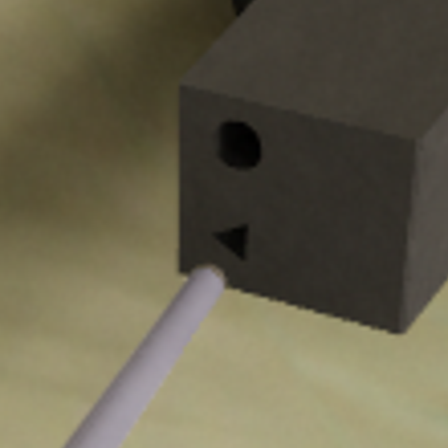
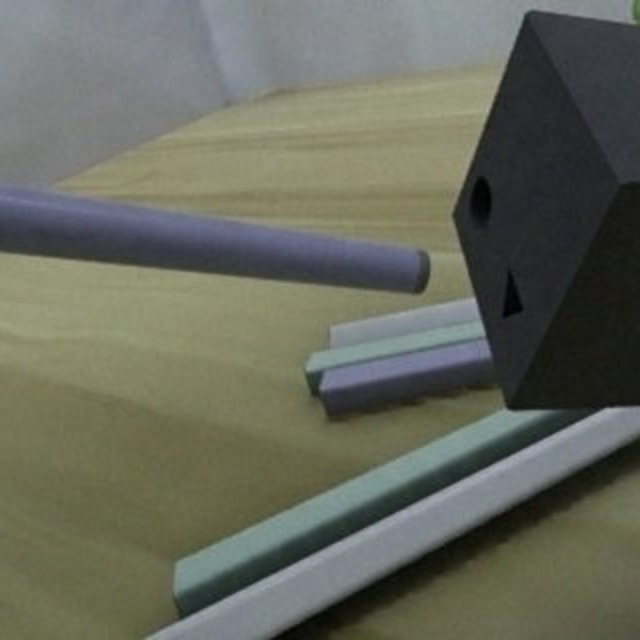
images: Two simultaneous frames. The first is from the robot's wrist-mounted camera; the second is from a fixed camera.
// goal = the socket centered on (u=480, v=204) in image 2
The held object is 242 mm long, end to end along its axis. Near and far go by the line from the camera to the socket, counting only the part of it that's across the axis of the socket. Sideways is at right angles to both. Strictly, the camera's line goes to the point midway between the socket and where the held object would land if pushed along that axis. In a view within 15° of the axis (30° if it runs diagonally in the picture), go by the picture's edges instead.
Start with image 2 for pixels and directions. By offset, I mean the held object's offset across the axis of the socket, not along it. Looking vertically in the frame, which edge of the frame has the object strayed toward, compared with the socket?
The bottom edge
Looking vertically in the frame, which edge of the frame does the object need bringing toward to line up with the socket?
The top edge
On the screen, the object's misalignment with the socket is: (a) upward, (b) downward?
(b) downward
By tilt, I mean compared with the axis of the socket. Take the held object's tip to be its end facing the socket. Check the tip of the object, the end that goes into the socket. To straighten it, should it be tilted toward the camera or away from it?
Toward the camera
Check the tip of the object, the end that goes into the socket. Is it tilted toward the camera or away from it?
Away from it
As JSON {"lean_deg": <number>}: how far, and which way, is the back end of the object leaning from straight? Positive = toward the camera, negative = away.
{"lean_deg": 3}
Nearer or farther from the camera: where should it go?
farther
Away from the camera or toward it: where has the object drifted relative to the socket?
Toward it
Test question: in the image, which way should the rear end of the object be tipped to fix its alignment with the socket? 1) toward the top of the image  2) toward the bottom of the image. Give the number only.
2
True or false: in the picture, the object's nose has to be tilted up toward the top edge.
True
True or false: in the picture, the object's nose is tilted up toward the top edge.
False
